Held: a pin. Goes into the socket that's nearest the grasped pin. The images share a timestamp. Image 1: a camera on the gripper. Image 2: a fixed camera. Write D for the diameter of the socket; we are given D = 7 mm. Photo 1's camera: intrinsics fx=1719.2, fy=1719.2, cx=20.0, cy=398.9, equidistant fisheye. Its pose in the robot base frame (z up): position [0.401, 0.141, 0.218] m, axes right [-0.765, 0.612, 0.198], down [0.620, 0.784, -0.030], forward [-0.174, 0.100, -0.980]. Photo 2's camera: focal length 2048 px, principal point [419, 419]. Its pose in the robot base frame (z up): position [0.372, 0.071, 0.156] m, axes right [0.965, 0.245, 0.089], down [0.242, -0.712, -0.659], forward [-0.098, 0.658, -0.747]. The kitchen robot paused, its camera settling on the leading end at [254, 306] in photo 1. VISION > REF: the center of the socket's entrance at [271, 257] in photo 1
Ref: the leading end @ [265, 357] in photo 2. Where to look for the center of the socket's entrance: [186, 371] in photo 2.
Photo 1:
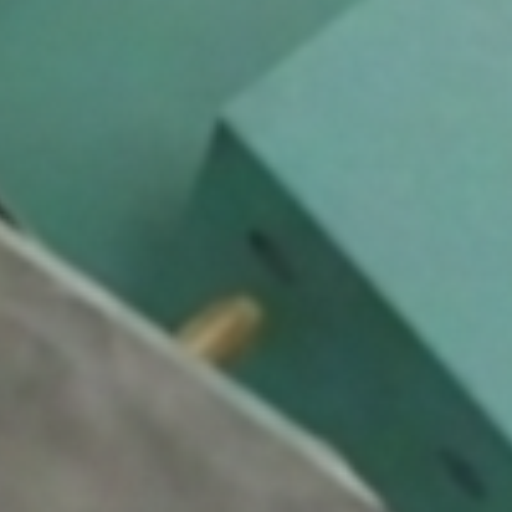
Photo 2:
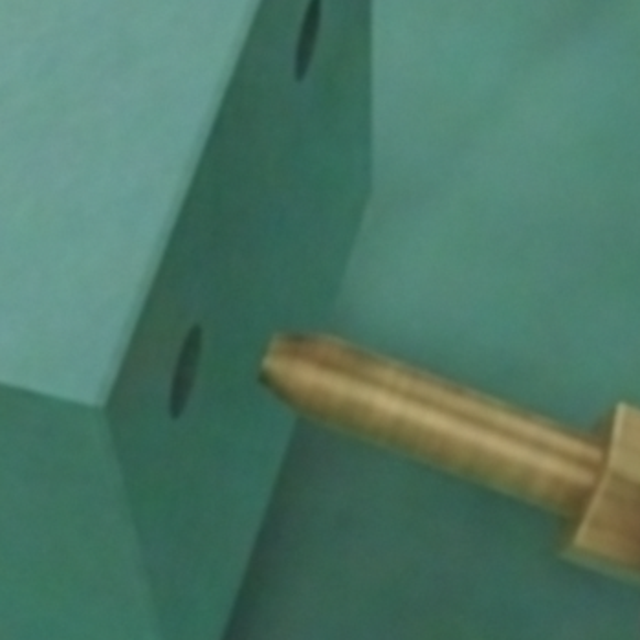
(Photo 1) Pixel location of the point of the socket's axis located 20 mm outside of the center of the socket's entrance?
[127, 375]

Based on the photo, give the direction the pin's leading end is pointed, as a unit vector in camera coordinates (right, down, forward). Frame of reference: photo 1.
[0.76, -0.65, -0.07]

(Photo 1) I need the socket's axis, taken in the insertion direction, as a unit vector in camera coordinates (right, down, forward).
[0.77, -0.62, 0.17]

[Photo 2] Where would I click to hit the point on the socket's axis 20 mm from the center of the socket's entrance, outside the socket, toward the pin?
[463, 441]

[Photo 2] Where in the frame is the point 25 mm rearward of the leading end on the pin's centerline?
[591, 481]

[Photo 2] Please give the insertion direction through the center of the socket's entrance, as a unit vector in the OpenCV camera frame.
[-0.97, -0.24, 0.10]

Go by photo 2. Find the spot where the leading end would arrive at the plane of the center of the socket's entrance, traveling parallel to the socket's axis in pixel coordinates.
[198, 340]

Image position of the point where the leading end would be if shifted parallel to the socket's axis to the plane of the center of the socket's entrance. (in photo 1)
[288, 278]

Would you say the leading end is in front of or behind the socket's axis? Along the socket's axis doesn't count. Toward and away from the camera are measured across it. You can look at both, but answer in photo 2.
Behind

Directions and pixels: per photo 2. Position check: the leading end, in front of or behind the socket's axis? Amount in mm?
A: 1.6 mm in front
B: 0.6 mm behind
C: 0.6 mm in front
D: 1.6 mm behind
D

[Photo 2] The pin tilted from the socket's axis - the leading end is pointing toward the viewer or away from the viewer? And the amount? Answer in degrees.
Toward, 12 deg

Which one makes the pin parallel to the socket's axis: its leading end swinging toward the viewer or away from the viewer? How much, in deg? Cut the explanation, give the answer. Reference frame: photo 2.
Away, 12 deg

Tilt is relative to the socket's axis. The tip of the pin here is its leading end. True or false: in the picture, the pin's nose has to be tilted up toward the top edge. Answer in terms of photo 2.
False

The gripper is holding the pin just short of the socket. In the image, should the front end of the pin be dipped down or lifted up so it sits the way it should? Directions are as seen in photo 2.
down

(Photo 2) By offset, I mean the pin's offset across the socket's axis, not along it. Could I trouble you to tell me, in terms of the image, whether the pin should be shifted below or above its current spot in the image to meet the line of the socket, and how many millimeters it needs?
Below, 2.3 mm
